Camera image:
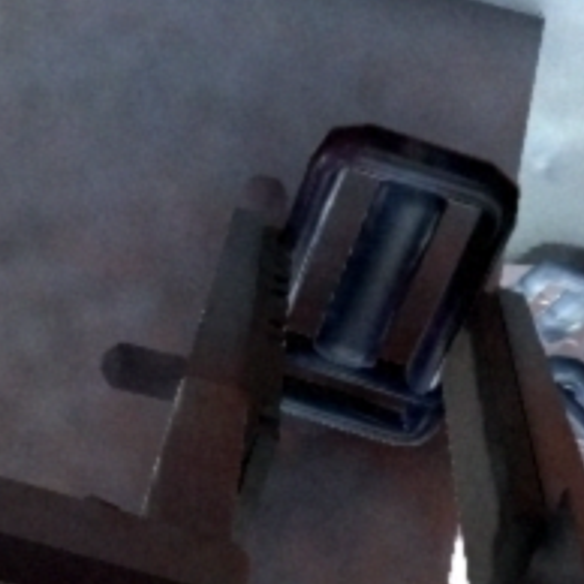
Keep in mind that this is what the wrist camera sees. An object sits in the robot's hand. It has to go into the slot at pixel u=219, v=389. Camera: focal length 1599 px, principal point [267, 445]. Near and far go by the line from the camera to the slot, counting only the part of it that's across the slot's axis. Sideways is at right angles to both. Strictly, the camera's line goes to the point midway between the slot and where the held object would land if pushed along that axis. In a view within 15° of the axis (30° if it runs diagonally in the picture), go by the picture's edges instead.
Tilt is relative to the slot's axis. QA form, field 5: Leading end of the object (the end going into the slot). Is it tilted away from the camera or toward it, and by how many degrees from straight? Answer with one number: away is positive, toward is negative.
-25°
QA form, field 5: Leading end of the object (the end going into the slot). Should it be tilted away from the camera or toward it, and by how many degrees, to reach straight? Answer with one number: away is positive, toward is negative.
25°
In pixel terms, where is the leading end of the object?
[316, 416]
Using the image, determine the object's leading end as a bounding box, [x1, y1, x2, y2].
[215, 381, 416, 451]
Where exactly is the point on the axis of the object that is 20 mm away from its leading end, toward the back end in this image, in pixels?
[364, 304]
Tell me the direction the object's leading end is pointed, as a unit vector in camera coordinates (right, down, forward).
[-0.26, 0.65, 0.71]
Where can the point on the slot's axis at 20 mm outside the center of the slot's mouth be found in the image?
[238, 331]
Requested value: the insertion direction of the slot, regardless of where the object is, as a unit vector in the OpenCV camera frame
[-0.14, 0.31, 0.94]
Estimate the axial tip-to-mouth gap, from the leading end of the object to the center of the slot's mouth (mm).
3.6
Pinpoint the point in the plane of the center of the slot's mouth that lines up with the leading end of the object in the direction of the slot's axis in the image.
[311, 425]
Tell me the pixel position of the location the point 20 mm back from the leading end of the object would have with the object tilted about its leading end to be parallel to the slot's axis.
[344, 360]
